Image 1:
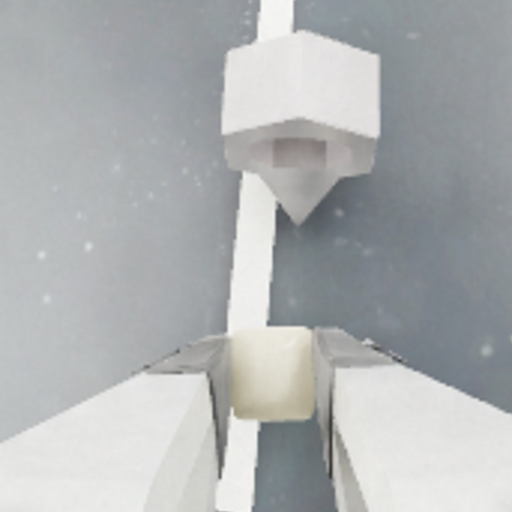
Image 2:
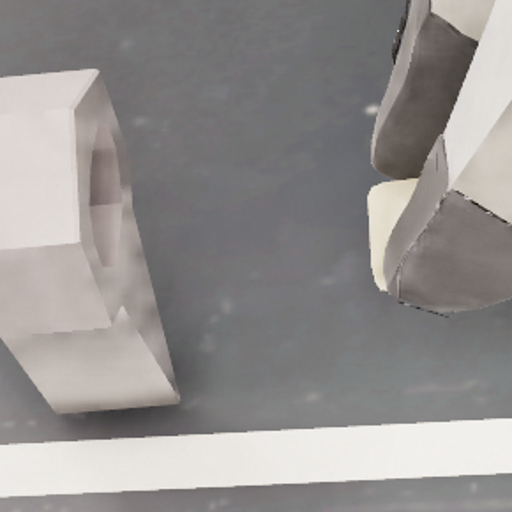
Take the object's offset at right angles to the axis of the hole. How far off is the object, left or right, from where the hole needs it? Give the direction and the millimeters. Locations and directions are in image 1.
4 mm left
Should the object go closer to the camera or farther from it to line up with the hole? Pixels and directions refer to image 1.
Closer
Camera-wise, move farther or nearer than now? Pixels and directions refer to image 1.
Nearer
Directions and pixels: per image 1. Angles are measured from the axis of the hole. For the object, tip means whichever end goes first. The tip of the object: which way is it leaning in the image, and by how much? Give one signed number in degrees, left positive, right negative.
3.7°
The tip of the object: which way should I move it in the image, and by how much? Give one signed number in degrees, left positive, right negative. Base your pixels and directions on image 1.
-3.7°
